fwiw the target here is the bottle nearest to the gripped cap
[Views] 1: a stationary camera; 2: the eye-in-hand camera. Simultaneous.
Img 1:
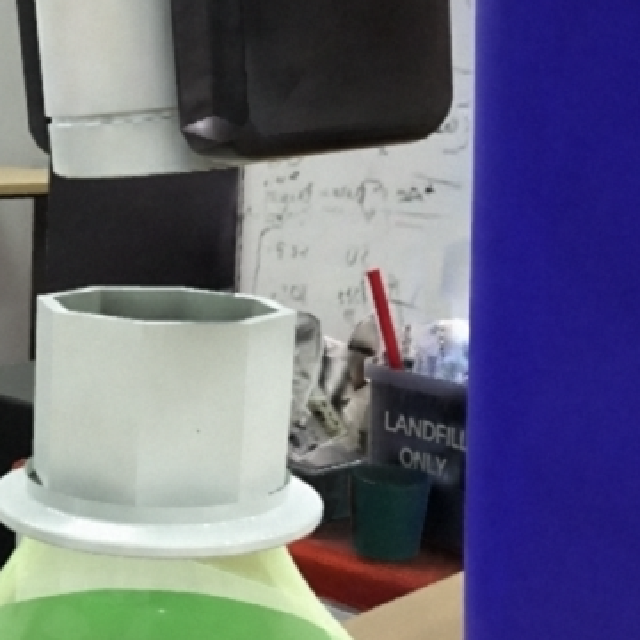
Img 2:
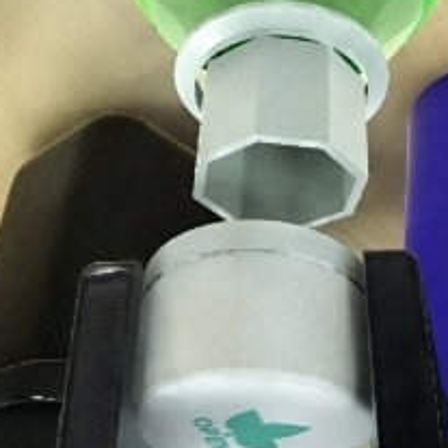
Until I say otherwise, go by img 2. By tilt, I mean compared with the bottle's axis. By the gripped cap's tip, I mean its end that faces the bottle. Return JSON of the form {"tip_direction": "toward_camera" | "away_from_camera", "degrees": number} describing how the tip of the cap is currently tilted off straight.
{"tip_direction": "away_from_camera", "degrees": 8}
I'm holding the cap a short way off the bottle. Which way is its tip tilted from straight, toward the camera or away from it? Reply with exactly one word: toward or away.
away
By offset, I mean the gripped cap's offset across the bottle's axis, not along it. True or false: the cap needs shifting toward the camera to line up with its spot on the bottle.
True
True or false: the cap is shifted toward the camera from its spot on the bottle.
False
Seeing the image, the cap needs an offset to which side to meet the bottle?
The right
